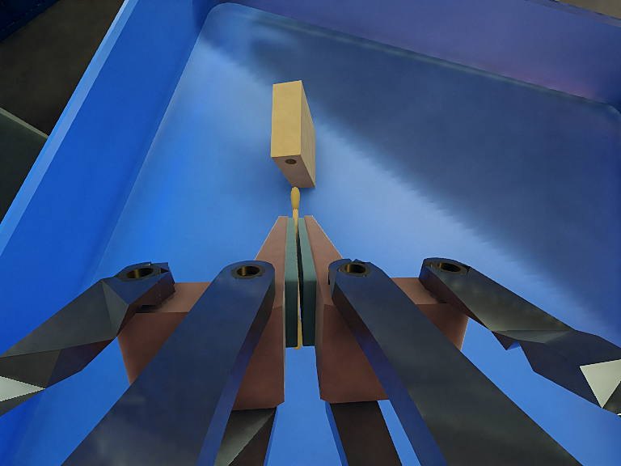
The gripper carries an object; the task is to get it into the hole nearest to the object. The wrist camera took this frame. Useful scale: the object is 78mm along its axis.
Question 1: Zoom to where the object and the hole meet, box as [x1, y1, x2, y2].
[220, 150, 350, 280]
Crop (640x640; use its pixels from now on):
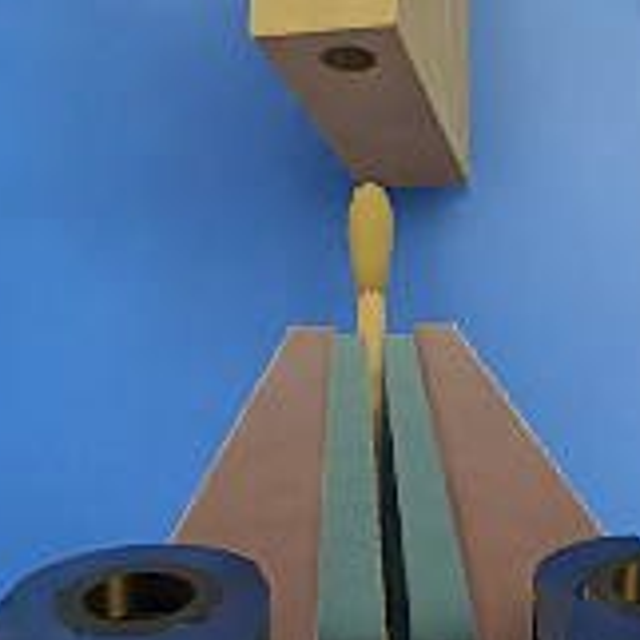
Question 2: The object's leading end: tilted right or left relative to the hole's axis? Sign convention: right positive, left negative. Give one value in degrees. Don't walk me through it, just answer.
-1
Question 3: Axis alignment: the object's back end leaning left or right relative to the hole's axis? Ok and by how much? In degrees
right, 1°
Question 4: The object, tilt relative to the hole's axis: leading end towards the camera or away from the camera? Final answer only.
away
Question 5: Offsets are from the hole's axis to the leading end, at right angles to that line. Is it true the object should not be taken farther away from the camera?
Yes
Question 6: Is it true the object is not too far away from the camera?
No
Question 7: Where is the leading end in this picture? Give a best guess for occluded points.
[370, 186]
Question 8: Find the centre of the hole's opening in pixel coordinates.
[348, 59]
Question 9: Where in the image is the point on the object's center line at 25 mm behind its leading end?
[372, 402]
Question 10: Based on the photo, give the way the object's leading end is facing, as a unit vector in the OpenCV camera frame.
[-0.03, -0.94, 0.35]
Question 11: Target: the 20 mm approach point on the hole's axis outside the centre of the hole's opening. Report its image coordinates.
[345, 239]
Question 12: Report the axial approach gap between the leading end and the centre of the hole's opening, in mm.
12.7 mm
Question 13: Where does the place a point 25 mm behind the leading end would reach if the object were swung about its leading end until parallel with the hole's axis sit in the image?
[366, 414]
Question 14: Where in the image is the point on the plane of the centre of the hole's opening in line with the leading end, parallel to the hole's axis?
[371, 76]
